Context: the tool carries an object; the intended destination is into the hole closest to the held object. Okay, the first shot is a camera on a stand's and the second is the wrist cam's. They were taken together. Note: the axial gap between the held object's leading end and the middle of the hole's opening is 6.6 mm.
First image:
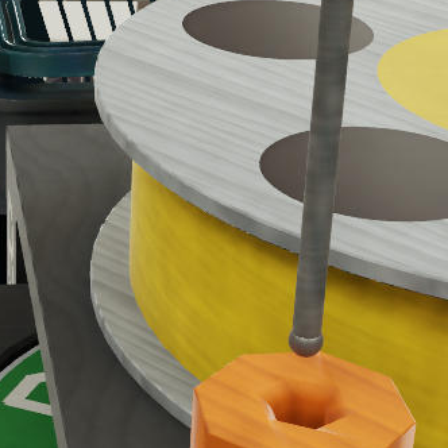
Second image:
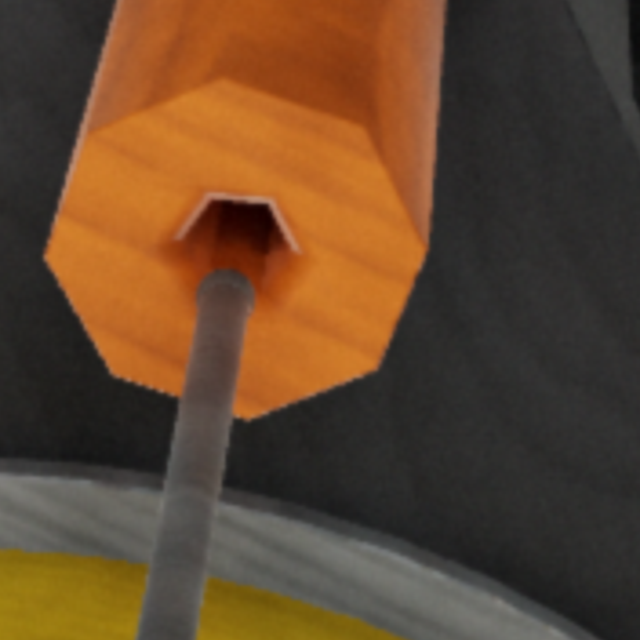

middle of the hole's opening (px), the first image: (303, 403)
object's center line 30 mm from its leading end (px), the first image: (330, 76)
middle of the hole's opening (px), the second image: (234, 254)
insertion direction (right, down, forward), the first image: [-0.05, 0.89, 0.46]
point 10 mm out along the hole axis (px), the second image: (220, 333)
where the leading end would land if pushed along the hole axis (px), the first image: (299, 410)
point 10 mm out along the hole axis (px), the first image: (311, 320)
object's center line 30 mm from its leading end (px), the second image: (180, 557)
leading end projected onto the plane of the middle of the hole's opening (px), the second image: (237, 233)
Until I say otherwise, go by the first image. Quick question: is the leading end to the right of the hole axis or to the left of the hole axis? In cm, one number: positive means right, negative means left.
-0.04
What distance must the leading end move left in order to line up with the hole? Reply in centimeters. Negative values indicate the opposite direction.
-0.04
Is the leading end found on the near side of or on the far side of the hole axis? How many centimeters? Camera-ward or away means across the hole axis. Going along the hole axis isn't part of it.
near side, 0.15 cm
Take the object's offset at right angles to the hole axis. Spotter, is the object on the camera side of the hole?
Yes
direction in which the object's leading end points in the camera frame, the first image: [-0.05, 0.89, 0.46]
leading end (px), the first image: (304, 355)
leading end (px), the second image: (228, 284)
